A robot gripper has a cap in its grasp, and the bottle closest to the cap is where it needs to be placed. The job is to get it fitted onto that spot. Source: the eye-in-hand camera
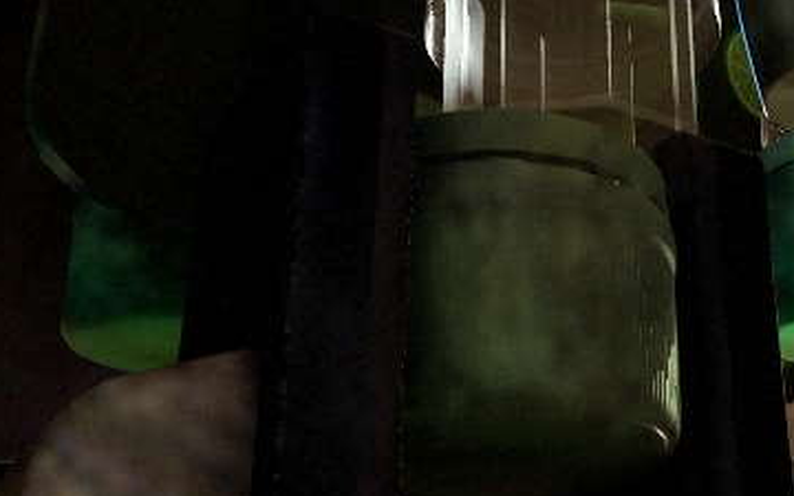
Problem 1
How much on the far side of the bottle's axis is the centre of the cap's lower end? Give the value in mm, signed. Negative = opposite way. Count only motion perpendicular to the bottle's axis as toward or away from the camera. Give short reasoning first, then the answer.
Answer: Leading end at [497, 195], bottle at [574, 157]
Gap along the axis ≈ 4.9 mm
Pushed straight on, it lands at [497, 137]
Its miss has a component of 20.1 px nearer to the camera
Scale that way ≈ 5.72 px/mm
Offset = 20.1 / 5.72 = 3.5 mm
=> -3.5
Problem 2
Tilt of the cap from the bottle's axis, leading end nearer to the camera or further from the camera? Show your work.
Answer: If it were straight, the cap would be seen about 66° from end-on
It's seen about 62° from end-on
Its tail end leans 66 - 62 = 4° nearer to the camera, so its leading end points further from the camera
=> Further
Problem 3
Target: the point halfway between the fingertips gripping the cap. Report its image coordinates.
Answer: [488, 141]
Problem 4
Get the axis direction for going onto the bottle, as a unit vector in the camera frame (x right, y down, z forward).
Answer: [-0.02, -0.92, 0.40]
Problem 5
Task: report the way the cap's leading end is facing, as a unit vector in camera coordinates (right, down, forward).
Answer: [-0.03, -0.89, 0.46]
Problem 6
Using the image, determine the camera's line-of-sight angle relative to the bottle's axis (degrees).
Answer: 64°
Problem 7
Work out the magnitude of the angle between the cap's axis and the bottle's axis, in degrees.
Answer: 4°
